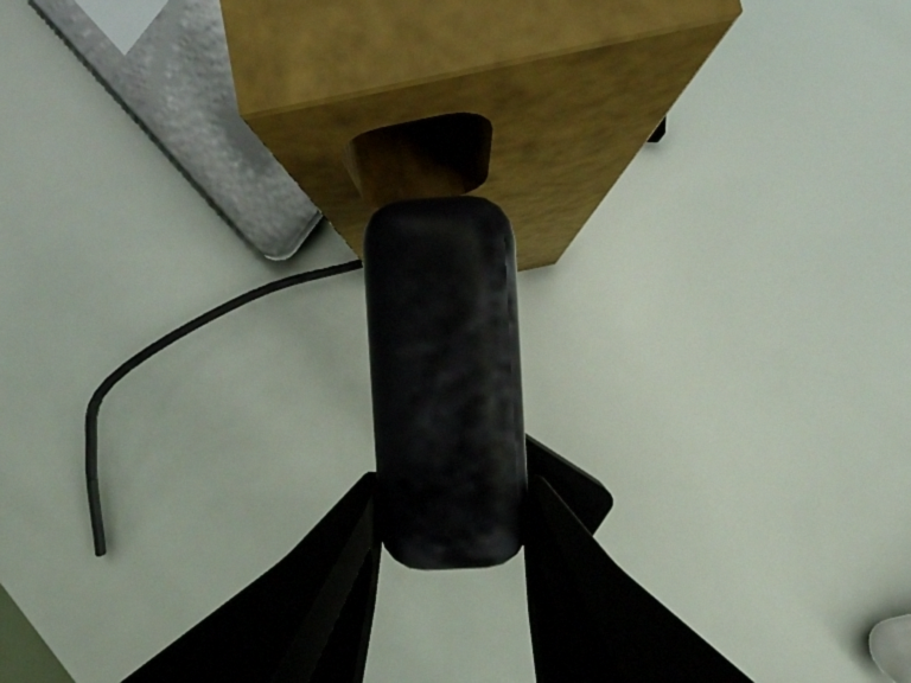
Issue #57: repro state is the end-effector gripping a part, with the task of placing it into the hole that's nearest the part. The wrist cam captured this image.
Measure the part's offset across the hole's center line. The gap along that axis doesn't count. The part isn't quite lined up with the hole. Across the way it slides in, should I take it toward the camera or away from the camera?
away

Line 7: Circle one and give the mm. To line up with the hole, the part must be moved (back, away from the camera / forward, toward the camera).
Back, away from the camera, 1.6 mm

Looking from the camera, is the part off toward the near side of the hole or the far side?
Near side

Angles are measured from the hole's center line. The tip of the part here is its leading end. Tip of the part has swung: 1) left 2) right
2

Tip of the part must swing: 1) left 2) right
1

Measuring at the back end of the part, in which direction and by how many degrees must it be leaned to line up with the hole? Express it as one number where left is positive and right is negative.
-9°

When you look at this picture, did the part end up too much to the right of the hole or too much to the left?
right

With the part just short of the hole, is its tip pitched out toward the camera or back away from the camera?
Out toward the camera

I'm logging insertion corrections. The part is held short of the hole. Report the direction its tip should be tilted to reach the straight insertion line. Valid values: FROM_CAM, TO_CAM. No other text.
FROM_CAM

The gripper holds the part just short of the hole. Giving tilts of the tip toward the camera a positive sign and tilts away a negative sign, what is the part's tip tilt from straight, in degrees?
+7°
